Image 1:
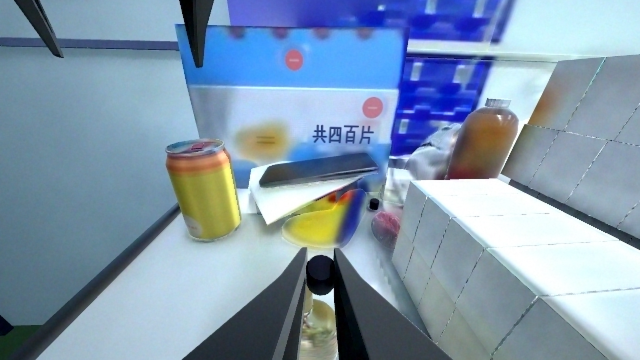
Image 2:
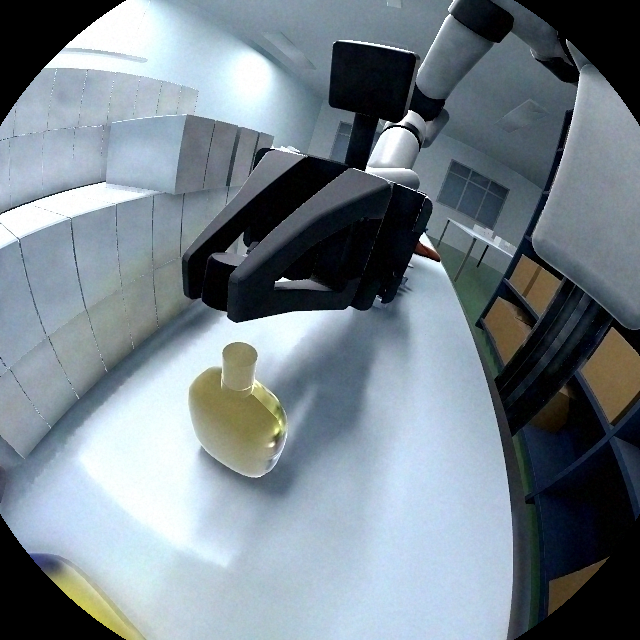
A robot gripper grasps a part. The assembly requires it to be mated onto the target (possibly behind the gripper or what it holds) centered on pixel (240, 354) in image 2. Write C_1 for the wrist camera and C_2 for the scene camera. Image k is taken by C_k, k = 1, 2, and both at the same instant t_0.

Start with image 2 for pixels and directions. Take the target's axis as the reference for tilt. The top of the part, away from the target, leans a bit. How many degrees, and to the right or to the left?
6° to the right

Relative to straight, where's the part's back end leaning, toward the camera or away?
It's leaning away from the camera.

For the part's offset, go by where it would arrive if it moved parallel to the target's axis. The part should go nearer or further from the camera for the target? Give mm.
Nearer, 8.7 mm.

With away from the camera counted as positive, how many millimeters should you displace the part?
-8.7 mm

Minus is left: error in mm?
-6.3 mm
